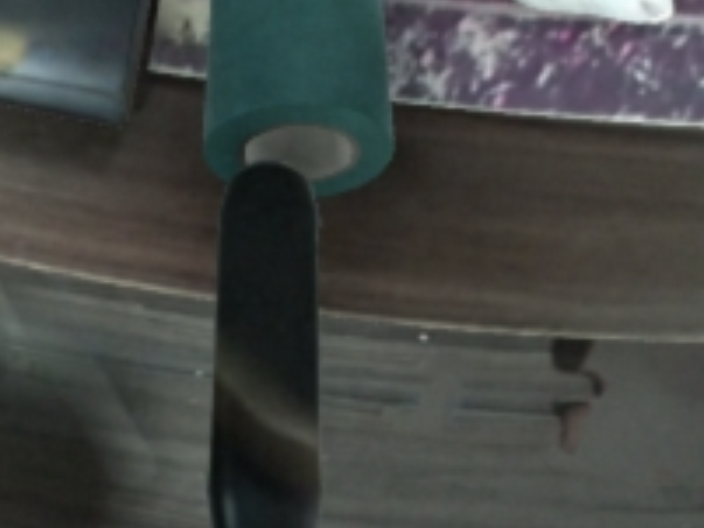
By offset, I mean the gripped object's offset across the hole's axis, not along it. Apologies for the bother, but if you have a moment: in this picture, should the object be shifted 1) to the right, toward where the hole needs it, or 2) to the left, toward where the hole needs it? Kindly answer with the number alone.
1
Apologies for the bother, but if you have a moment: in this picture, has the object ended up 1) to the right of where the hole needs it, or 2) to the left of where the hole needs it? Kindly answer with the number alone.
2
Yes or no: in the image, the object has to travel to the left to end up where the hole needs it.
No
